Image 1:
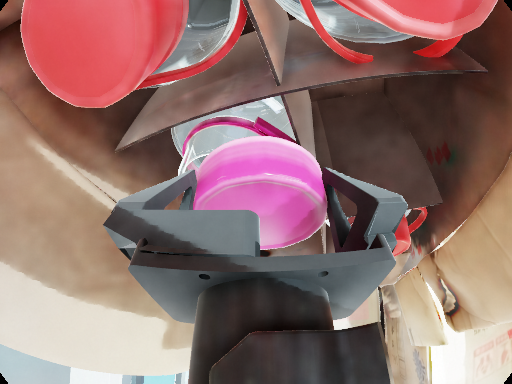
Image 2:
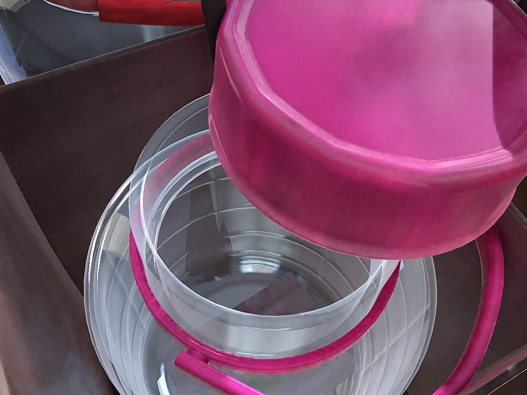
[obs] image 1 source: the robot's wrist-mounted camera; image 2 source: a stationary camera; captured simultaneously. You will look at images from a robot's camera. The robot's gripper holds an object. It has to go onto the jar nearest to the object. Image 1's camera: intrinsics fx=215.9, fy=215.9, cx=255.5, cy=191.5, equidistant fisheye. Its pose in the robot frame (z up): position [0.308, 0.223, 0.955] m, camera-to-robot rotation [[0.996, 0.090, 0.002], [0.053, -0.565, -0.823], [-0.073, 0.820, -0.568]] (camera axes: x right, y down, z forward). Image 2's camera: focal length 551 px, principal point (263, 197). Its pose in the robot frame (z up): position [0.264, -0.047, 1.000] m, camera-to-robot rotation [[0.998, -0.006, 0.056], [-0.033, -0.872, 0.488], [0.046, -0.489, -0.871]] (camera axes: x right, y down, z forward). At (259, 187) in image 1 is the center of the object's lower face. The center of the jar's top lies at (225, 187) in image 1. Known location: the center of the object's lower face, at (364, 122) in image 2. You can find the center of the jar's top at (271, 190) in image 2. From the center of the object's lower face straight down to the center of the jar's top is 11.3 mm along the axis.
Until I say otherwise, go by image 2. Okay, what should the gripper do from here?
Swing the object's tail end 3° left and 6° closer to the camera, pivoting on its leading end. Move the object 26.0 mm left and 28.9 mm closer to the camera. Then push it straight on.

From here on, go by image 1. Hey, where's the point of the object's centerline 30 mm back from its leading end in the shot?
(260, 215)

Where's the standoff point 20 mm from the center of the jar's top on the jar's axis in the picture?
(222, 204)

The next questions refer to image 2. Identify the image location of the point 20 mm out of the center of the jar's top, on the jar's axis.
(275, 158)

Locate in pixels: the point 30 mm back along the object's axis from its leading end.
(389, 57)

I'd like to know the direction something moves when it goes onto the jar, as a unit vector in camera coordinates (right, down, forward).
[-0.05, 0.49, 0.87]

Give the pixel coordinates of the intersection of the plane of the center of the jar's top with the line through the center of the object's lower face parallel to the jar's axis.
(357, 141)

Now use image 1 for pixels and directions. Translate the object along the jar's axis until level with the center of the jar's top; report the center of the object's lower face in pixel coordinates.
(260, 177)
